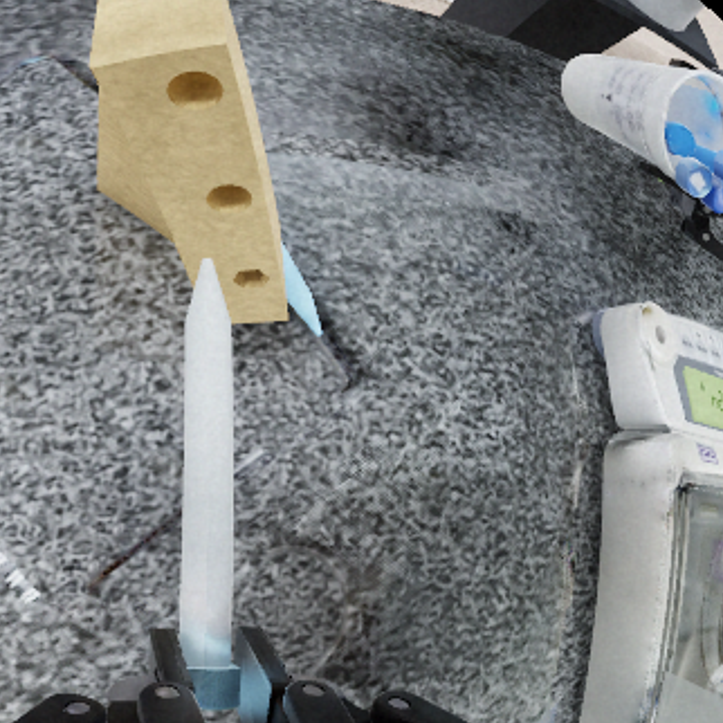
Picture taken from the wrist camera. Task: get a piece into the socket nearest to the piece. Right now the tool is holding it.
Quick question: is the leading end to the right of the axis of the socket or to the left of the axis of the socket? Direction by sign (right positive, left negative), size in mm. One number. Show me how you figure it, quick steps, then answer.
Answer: Leading end at (207,260), socket at (229,199)
Gap along the axis ≈ 29.4 mm
Pushed straight in, it lands at (204,194)
Its miss has a component of 24.4 px left
Scale that way ≈ 3.12 px/mm
Offset = 24.4 / 3.12 = 7.8 mm
Answer: -7.8

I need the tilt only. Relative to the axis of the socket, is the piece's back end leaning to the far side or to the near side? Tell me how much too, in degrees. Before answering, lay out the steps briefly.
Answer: If it were straight, the piece would be seen about 52° from end-on
It's seen about 58° from end-on
Its back end leans 58 - 52 = 6° to the far side, so its leading end points to the near side
Answer: far side, 6°

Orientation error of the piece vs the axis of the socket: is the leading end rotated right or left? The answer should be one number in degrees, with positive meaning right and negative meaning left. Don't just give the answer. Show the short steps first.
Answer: Leading end at (207,260)
50 mm back along its center line: (208,409)
If it were straight, that would be at (209,402)
The difference has a component of 1.2 px left
At about 3.62 px/mm, that's 1.2 / 3.62 = 0.3 mm
Its back end leans asin(0.3 / 50) = 0° that way
Answer: 0

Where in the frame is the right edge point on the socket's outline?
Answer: (252,199)

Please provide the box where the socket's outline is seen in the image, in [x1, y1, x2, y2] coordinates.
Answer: [206, 184, 252, 213]

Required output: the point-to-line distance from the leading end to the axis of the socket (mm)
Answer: 8.2 mm
